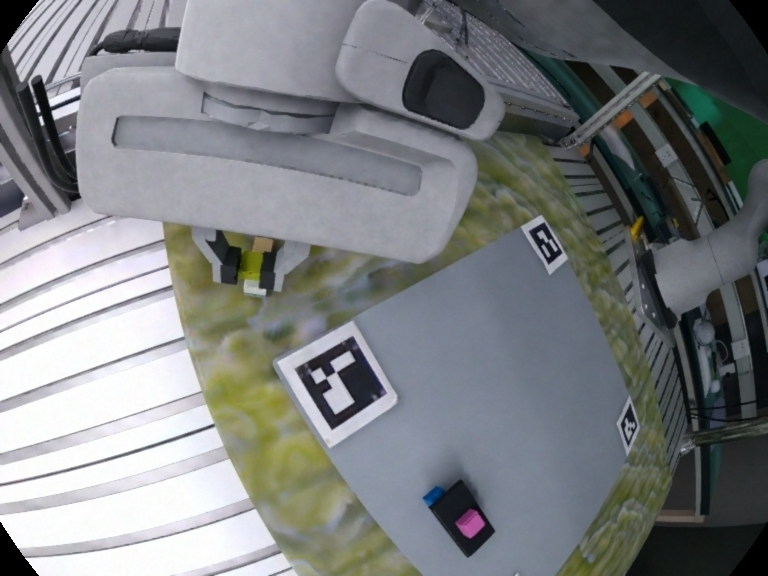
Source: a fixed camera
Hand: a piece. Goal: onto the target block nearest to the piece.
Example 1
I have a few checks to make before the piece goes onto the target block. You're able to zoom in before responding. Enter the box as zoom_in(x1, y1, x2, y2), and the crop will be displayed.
zoom_in(210, 210, 310, 310)
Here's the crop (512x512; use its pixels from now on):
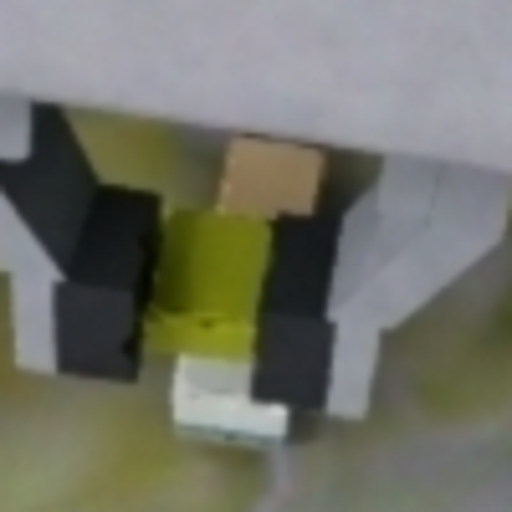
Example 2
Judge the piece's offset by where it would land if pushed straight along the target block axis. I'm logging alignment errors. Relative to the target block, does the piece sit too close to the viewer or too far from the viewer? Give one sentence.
It sits too close to the viewer.
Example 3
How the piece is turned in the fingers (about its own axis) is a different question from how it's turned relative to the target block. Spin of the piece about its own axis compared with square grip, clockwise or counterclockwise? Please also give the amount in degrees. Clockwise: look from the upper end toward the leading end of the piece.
Counterclockwise, 2 degrees
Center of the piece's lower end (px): (213, 301)
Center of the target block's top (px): (242, 318)
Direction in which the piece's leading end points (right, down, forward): [-0.37, 0.35, 0.86]
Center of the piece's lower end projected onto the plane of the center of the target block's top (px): (214, 333)
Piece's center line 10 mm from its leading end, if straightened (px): (213, 269)
